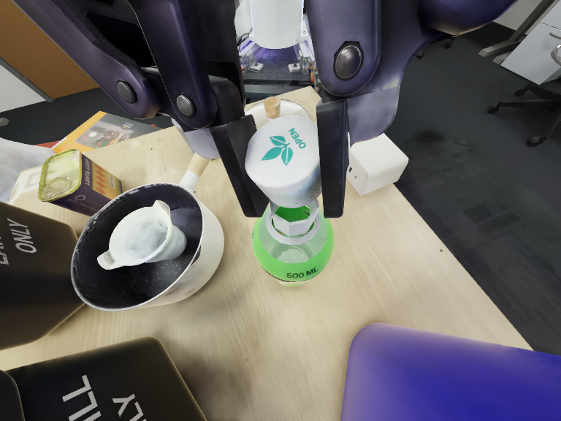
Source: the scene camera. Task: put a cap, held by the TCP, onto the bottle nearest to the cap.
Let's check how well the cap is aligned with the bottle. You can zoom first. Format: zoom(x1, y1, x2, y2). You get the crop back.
zoom(210, 130, 350, 270)
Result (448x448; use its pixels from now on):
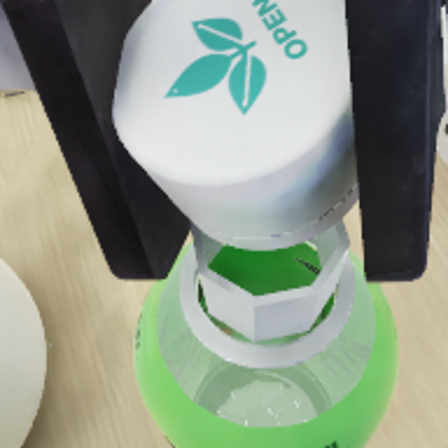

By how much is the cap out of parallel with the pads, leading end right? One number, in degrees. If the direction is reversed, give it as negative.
0

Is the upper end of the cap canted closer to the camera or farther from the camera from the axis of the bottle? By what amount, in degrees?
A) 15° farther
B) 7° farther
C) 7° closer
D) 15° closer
C

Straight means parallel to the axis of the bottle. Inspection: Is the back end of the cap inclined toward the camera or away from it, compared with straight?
The back end is inclined 7° toward the camera.

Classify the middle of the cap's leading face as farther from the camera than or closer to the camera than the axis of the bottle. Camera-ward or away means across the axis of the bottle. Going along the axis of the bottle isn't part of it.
farther

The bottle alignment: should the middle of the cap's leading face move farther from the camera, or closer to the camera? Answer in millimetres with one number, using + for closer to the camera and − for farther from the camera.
+8

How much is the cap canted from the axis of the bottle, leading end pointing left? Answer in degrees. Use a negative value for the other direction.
-14

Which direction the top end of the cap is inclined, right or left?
It is inclined to the left.
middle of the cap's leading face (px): (271, 152)
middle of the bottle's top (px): (268, 230)
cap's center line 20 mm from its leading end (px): (228, 63)
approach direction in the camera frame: [0.06, 0.43, 0.90]
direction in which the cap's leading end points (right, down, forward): [0.31, 0.31, 0.90]
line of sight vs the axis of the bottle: 28°
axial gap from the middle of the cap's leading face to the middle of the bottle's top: 8 mm
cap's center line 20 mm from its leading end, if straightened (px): (274, 40)
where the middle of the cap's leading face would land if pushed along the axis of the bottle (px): (269, 185)
